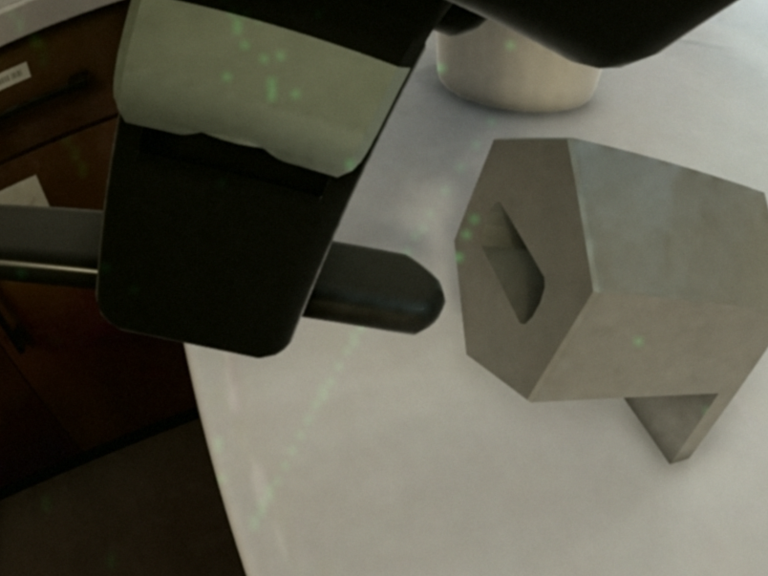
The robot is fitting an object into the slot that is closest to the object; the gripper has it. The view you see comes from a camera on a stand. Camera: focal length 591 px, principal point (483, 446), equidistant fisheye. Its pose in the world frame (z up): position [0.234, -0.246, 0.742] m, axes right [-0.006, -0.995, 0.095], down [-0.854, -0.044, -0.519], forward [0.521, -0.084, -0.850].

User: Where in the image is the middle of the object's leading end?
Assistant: (442, 298)

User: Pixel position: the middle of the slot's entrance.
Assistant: (509, 259)

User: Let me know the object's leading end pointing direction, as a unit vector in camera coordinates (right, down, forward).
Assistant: [0.91, 0.10, 0.40]

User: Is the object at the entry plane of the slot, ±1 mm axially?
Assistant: no

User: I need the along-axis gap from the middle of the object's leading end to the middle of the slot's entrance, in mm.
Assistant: 13.4

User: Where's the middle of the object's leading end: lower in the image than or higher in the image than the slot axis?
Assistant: lower

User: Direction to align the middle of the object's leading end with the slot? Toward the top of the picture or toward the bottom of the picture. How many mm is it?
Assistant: 5.7 mm up

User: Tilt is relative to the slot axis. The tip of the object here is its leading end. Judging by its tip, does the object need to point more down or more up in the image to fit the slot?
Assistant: up

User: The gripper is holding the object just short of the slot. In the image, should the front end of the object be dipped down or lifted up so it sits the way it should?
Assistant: up

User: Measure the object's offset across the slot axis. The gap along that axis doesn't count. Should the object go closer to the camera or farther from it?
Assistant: Farther

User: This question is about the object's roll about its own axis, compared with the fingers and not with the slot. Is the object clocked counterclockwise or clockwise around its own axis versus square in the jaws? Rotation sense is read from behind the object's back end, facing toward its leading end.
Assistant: counterclockwise

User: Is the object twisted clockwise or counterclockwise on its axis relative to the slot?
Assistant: counterclockwise

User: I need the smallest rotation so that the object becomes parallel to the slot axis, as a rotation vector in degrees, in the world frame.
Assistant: [-3, -4, 10]

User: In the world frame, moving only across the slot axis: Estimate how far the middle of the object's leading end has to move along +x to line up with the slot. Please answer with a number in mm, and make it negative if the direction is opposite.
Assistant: +8.6

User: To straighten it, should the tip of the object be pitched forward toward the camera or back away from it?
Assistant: The tip should be pitched back away from the camera.

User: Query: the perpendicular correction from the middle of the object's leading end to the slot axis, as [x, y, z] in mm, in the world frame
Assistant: [8.6, 2.8, -0.2]
